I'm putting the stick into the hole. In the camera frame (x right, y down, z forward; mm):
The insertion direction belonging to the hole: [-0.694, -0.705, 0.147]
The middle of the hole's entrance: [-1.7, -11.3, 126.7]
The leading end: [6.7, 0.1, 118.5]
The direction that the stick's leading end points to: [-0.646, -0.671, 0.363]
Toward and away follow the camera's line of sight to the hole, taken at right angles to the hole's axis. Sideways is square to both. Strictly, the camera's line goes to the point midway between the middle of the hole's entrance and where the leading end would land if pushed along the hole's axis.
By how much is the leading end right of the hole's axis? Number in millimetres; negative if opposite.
-1.7
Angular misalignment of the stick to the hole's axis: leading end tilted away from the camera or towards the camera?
away
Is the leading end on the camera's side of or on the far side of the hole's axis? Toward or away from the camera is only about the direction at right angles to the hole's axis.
camera's side
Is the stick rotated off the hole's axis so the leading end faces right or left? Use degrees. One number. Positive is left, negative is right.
0
